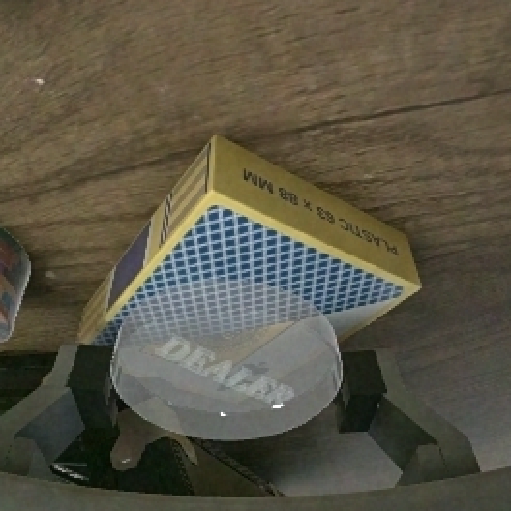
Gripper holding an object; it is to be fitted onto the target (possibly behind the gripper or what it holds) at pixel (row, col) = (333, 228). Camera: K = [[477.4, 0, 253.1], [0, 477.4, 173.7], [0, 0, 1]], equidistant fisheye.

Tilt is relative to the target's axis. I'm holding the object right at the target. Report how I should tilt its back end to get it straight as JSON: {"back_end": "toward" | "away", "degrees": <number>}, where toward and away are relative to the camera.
{"back_end": "away", "degrees": 11}
